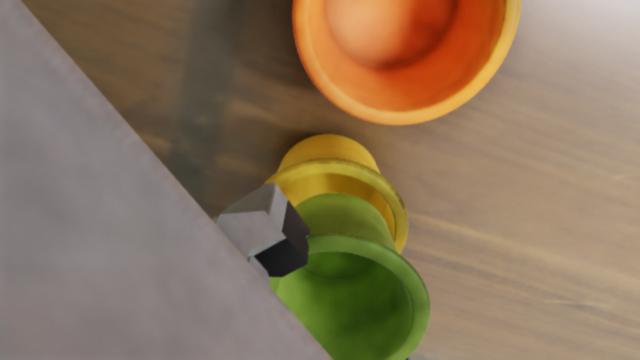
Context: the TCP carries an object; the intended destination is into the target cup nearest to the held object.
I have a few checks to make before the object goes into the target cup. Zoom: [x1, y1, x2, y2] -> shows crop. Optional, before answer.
[200, 90, 470, 360]
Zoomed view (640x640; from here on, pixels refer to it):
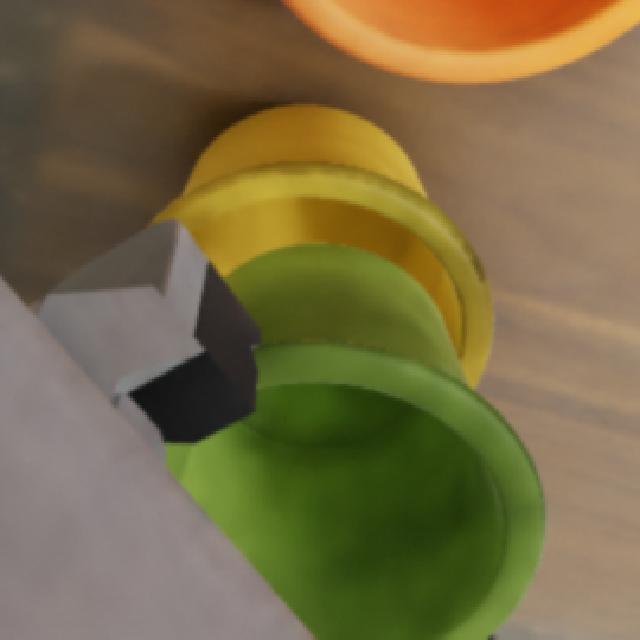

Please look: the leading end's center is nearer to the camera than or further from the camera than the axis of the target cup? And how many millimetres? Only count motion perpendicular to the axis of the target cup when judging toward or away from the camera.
0 mm

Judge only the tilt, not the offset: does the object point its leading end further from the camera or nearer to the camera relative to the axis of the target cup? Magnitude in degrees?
3.7° further

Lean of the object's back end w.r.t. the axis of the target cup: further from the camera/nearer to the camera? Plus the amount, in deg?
3.7° nearer

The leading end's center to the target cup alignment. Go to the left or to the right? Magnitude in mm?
2 mm left

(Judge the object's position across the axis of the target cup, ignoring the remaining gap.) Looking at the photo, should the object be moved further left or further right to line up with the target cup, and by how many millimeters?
Further left, 2 mm

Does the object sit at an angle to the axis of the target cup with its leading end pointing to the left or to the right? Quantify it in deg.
0.7° right

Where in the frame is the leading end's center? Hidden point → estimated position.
(318, 352)

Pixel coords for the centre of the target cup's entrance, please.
(302, 339)

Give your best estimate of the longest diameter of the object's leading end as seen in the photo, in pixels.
256

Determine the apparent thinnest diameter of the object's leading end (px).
215

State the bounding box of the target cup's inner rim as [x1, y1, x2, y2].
[142, 198, 463, 460]

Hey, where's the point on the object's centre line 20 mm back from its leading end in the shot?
(317, 441)

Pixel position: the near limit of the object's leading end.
(319, 238)

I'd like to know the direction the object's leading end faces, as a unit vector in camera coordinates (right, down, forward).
[0.04, -0.43, 0.90]

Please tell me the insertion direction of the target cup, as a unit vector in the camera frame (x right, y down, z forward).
[0.02, -0.49, 0.87]

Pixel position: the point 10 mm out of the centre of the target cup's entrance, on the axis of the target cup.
(301, 382)

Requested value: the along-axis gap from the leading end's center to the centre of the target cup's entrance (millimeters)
3

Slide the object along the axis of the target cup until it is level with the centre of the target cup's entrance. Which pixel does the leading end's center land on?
(318, 338)
